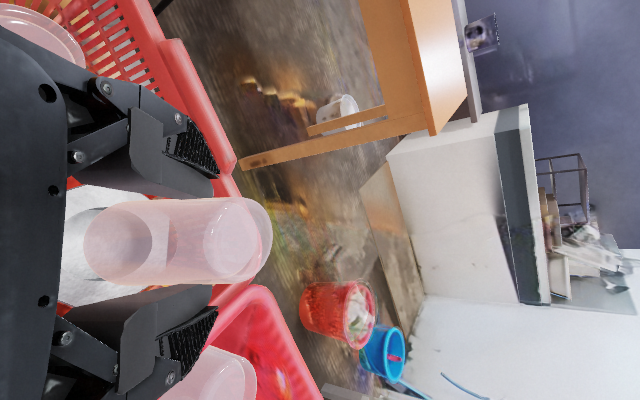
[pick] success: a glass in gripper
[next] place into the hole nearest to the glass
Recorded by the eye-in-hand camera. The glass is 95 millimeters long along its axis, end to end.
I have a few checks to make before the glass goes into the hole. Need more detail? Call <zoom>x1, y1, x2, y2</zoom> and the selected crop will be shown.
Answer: <zoom>10, 100, 310, 400</zoom>
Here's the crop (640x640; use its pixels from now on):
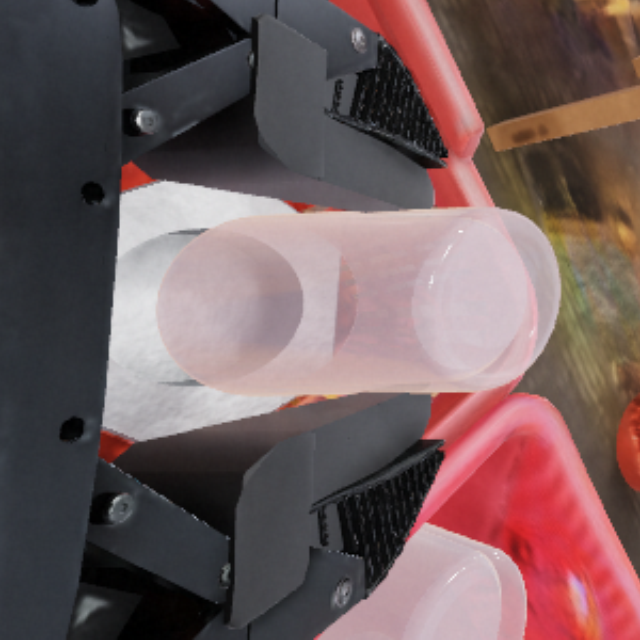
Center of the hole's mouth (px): (209, 306)
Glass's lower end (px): (271, 303)
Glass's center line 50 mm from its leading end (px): (383, 302)
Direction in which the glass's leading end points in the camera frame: [-0.90, 0.07, 0.43]
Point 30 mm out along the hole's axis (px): (244, 305)
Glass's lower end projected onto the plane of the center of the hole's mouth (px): (199, 305)
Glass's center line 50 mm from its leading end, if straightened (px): (355, 300)

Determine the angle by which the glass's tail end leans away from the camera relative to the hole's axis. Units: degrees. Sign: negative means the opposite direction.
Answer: +10

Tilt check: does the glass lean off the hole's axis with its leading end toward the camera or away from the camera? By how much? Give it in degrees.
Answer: Toward, 10 degrees

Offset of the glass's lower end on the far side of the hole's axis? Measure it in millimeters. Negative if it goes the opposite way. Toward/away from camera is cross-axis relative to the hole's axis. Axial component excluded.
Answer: -3.3
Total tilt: 10 degrees
